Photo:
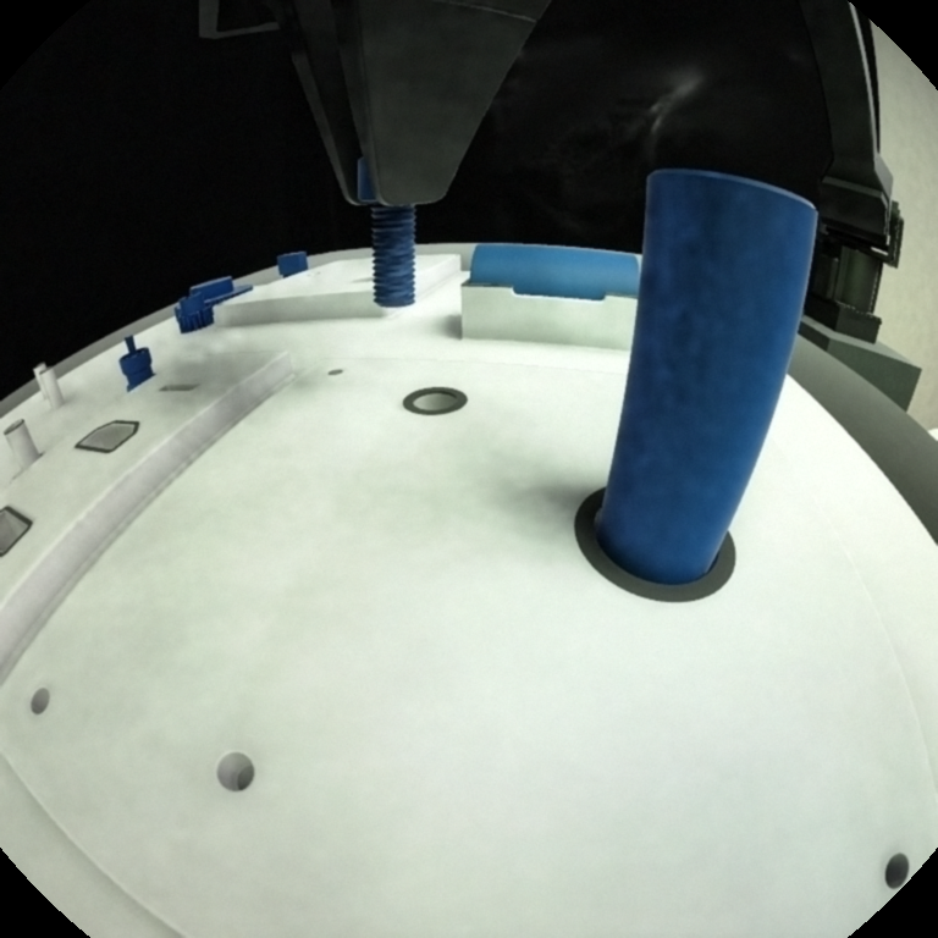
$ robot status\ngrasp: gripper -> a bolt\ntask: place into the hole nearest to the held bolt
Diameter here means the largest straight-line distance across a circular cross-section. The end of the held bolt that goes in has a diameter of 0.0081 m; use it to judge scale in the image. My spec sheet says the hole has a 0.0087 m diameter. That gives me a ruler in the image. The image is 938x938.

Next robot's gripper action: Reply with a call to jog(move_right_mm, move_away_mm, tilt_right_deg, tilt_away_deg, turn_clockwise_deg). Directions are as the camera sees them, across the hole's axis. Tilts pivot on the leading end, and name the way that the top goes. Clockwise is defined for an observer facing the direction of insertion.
jog(6.5, -7.3, -3, 5, 0)
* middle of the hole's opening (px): [435, 400]
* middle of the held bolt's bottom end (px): [394, 302]
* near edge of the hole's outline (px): [436, 410]
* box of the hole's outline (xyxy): [412, 390, 457, 410]
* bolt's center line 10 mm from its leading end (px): [393, 252]
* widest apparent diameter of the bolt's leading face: 42 px
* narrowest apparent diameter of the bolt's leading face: 11 px
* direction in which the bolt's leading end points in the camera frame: [-0.05, 0.78, 0.63]
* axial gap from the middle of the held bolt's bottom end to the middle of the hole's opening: 19 mm
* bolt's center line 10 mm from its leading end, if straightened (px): [390, 252]
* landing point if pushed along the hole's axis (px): [402, 388]
